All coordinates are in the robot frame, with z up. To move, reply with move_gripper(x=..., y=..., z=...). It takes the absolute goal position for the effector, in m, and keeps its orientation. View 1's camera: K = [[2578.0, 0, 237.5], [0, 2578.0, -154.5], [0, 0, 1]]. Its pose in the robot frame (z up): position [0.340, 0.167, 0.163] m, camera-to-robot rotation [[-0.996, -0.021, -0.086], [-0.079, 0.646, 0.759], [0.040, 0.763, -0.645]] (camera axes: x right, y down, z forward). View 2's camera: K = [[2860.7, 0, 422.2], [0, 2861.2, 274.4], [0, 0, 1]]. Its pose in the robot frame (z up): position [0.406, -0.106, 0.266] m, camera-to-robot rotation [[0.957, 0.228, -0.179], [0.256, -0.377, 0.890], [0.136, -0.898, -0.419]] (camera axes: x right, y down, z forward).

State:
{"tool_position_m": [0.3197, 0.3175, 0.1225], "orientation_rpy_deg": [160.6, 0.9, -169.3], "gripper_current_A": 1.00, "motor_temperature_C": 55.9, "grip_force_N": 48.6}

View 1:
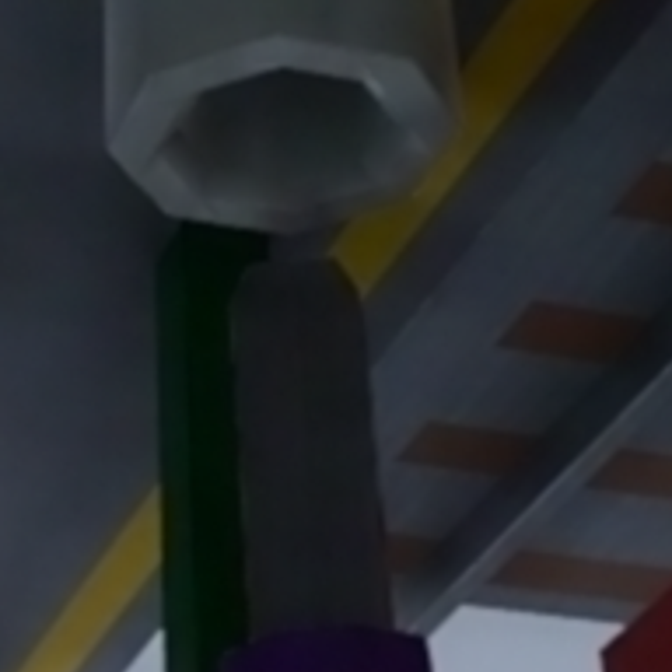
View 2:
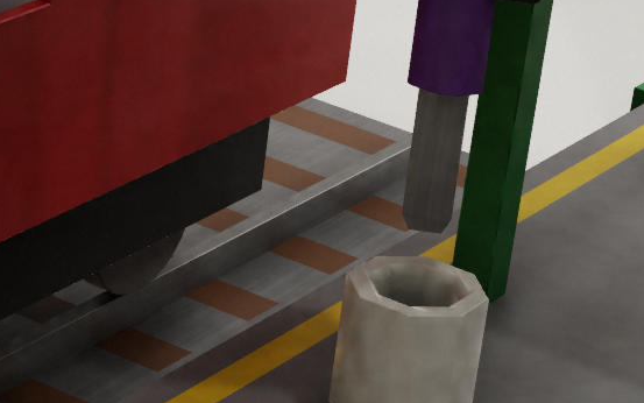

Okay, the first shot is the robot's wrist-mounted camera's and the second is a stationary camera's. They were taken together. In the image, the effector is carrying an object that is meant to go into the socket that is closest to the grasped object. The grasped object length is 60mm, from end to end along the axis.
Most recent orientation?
[160.6, 0.9, -169.3]

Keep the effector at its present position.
move_gripper(x=0.3197, y=0.3175, z=0.1225)
